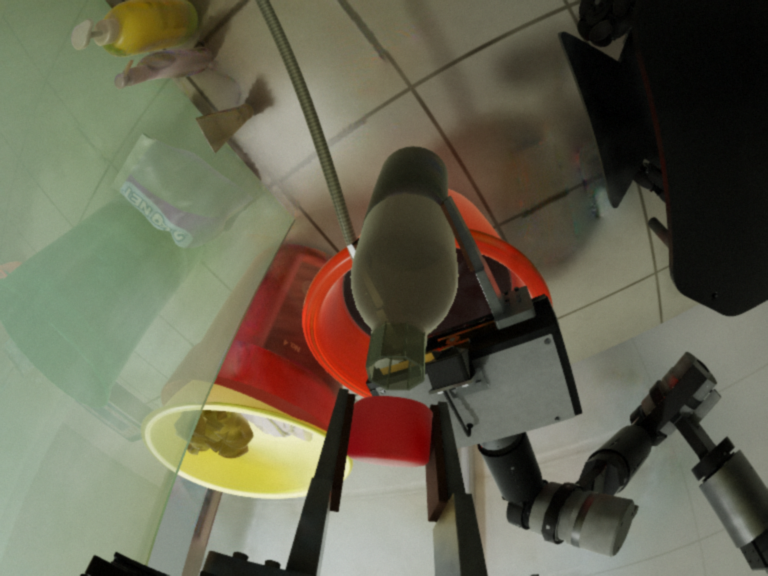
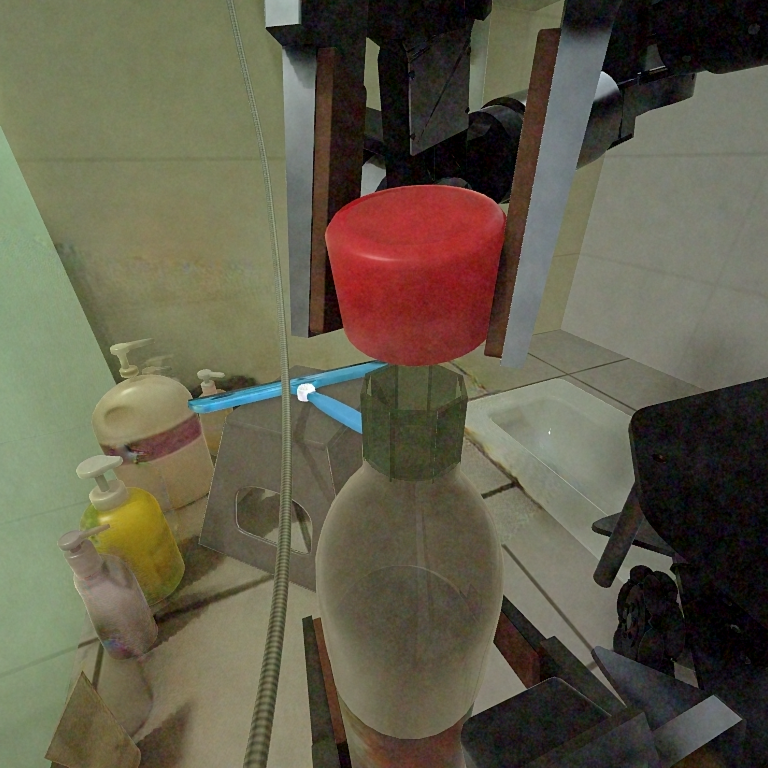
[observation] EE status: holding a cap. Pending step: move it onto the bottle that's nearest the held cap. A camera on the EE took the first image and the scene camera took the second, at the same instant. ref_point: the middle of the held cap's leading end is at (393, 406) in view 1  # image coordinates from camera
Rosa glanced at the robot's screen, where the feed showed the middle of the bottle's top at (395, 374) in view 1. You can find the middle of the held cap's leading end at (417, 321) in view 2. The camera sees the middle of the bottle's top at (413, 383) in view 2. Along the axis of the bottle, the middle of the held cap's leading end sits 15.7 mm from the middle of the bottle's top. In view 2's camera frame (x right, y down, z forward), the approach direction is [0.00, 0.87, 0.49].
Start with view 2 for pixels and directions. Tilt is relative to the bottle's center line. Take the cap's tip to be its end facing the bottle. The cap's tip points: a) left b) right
b
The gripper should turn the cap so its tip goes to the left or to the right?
So the tip goes to the left.
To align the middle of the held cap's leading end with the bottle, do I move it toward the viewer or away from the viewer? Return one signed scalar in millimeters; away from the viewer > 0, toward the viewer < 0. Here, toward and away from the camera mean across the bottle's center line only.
0.7
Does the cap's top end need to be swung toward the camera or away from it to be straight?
The top end needs to be swung away from the camera.
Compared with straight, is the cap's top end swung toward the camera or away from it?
The top end is swung toward the camera.
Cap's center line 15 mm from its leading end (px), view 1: (389, 443)
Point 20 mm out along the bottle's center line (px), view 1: (391, 414)
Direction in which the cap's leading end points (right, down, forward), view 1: [0.11, -0.83, 0.55]
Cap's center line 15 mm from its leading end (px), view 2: (415, 256)
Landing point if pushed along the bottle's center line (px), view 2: (414, 385)
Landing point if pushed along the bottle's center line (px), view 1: (395, 375)
